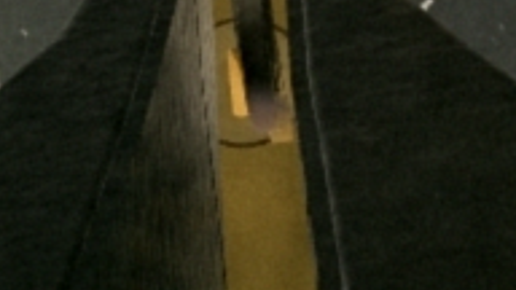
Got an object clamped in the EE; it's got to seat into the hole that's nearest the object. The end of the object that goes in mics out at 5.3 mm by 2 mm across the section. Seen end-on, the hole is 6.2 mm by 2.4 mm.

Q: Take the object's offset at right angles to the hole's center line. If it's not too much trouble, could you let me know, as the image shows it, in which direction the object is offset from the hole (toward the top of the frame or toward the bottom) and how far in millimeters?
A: Toward the bottom of the frame, 6 mm
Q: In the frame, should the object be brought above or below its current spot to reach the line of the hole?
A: Above
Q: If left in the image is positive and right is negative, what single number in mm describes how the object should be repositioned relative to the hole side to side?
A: +4 mm
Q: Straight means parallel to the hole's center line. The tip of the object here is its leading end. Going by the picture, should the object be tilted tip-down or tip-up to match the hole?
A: tip-up
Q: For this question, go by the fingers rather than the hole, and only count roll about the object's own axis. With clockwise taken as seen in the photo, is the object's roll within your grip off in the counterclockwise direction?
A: Yes
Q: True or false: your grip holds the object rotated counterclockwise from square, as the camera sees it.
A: True
